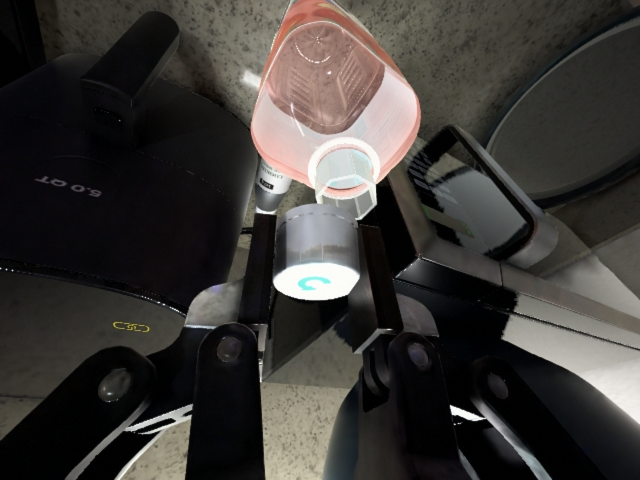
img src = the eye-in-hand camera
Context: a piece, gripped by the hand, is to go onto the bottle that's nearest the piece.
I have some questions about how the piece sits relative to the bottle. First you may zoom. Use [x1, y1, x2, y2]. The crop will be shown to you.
[210, 110, 410, 310]
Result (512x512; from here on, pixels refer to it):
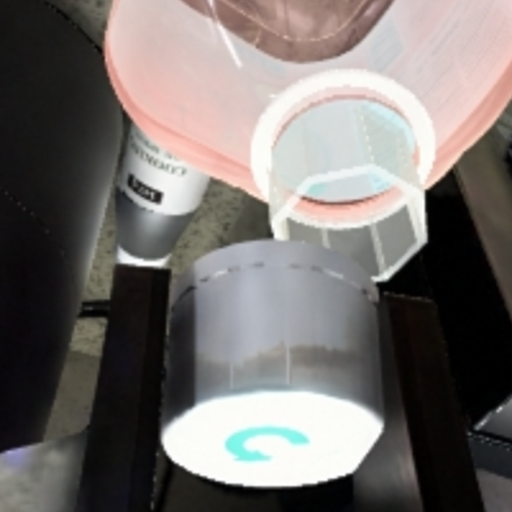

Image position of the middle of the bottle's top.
[349, 231]

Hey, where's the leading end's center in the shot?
[275, 306]

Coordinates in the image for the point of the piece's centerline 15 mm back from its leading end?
[276, 394]

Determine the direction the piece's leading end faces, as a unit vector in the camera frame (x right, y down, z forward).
[-0.01, -0.83, 0.56]

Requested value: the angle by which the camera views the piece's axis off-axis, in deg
53

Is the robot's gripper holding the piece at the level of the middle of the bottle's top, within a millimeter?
no

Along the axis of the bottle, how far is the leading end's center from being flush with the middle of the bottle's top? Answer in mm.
11 mm

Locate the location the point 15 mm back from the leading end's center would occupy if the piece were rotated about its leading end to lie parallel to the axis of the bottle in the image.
[280, 386]

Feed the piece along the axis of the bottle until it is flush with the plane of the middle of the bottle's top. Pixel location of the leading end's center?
[272, 257]

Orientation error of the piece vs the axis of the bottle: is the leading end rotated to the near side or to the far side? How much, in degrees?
7° to the near side

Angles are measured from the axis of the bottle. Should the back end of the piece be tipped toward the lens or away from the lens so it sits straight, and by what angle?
Toward the lens, 7°

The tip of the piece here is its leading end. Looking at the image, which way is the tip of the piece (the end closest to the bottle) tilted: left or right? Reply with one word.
right

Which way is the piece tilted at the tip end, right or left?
Right

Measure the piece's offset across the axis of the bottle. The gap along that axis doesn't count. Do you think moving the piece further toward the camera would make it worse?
No

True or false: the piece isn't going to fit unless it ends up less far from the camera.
True

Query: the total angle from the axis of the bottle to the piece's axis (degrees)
8
